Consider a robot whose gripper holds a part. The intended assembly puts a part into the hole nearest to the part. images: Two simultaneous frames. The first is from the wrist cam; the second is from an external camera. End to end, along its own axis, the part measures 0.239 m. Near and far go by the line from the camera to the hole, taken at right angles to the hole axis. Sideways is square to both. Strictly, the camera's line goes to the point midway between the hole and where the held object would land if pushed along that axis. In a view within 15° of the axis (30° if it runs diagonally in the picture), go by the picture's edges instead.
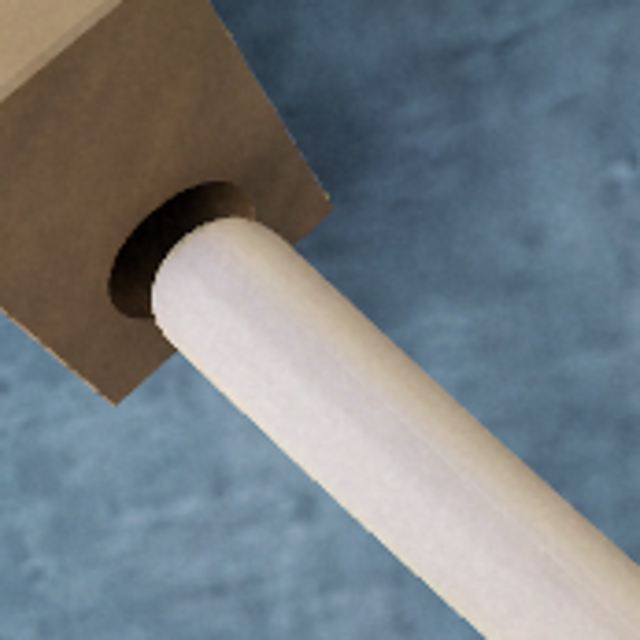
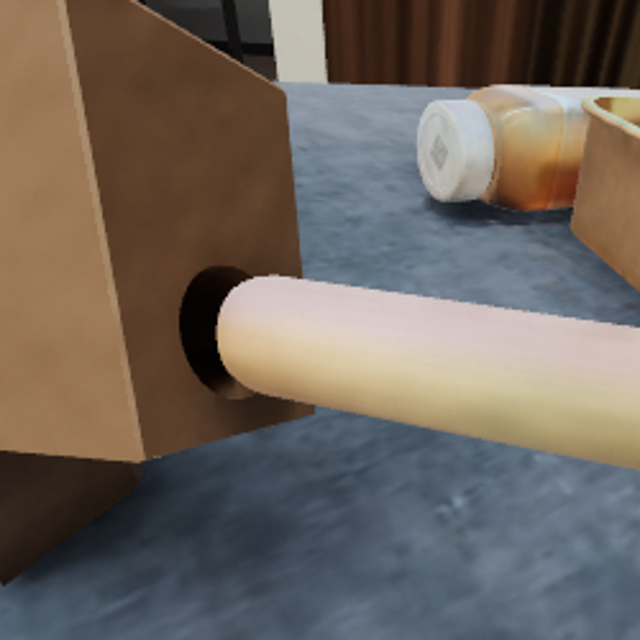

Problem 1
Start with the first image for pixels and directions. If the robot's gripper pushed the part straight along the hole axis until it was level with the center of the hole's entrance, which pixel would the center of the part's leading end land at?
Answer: (183, 249)
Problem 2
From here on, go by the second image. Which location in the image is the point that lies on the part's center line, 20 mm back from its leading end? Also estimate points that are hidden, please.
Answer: (381, 355)
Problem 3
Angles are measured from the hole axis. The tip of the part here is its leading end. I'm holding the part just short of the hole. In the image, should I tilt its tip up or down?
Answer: Down
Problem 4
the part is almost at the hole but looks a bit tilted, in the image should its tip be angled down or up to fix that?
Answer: its tip should be angled down.
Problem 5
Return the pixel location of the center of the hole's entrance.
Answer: (235, 333)
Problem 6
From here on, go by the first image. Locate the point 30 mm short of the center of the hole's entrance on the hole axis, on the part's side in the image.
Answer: (381, 435)
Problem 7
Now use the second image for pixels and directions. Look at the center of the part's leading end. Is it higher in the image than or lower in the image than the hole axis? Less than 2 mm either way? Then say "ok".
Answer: ok
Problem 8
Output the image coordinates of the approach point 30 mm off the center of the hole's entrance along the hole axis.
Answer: (445, 332)
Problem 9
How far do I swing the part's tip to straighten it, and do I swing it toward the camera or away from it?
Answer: 2°, away from the camera
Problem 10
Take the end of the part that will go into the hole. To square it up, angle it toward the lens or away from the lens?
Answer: Away from the lens
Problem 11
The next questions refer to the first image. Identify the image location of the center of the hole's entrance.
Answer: (183, 251)
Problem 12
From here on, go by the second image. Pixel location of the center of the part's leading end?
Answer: (243, 331)
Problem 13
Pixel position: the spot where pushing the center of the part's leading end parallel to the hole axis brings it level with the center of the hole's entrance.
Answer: (235, 331)
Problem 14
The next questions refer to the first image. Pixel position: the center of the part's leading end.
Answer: (191, 257)
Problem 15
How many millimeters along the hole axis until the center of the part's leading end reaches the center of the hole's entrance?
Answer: 1 mm
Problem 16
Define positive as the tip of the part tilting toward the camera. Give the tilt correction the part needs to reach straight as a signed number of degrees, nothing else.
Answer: -9
